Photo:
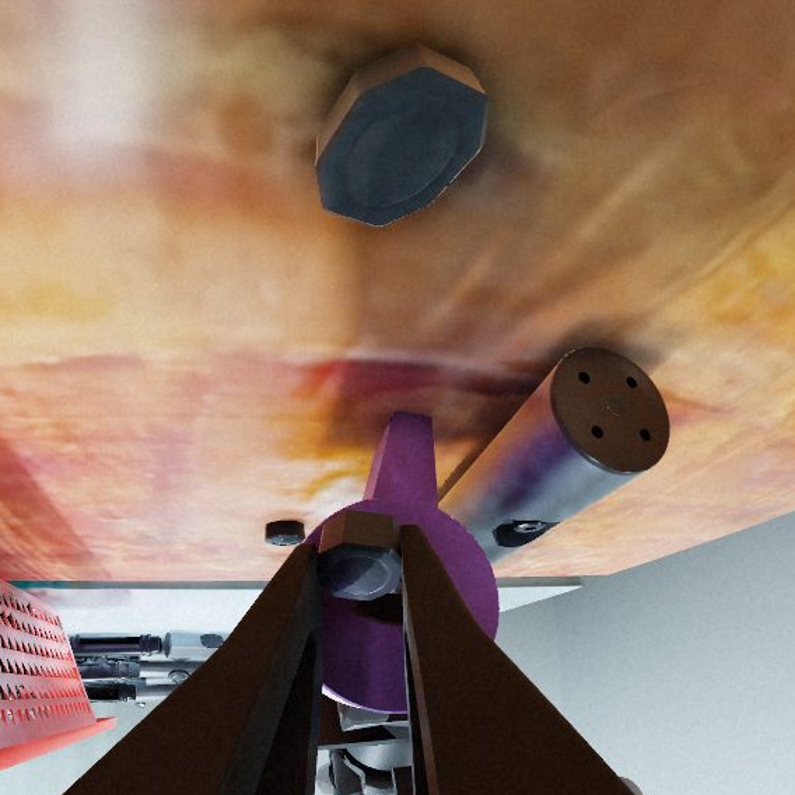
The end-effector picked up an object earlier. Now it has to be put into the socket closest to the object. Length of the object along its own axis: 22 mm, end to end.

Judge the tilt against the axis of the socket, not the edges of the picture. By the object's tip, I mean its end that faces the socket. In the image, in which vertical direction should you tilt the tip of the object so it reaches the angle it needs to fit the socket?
Up
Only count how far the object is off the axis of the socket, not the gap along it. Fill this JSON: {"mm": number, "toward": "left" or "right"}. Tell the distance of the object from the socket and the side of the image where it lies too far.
{"mm": 9.4, "toward": "left"}
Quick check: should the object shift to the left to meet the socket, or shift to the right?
It should shift to the right.
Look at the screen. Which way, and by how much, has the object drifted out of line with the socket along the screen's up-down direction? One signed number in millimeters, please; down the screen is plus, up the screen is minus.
-2.8 mm
